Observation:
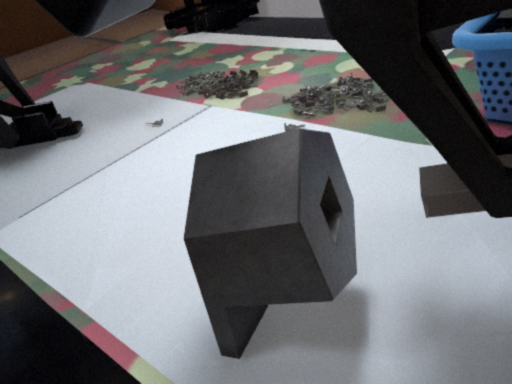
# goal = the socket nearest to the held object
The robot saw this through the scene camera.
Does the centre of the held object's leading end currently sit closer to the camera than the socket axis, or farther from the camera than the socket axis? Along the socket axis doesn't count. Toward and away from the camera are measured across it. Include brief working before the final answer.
Leading end at x=422, y=192, socket at x=331, y=208
Gap along the axis ≈ 28.1 mm
Pushed straight in, it lands at x=335, y=206
Its miss has a component of 4.0 px farther from the camera
Scale that way ≈ 0.89 px/mm
Offset = 4.0 / 0.89 = 4.5 mm
Final answer: farther
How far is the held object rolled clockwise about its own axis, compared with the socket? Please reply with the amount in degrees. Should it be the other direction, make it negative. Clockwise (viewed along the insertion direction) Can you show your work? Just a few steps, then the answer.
Across its leading end, its midline runs from x=421, y=178 to x=423, y=206
Matched to the socket, that would run from x=422, y=181 to x=422, y=203
So it's rolled about 12° counterclockwise
Final answer: -12
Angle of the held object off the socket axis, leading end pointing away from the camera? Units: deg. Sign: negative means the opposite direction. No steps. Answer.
-1
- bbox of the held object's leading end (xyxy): [418, 167, 426, 217]
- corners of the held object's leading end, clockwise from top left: x=418, y=167, x=424, y=189, x=426, y=217, x=420, y=195
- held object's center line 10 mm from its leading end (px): x=457, y=187
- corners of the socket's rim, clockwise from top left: x=328, y=175, x=342, y=211, x=335, y=243, x=319, y=204
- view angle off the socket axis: 73°
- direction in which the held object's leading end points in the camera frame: [-0.89, 0.14, 0.44]
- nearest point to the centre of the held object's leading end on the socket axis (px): x=421, y=194
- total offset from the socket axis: 4.6 mm
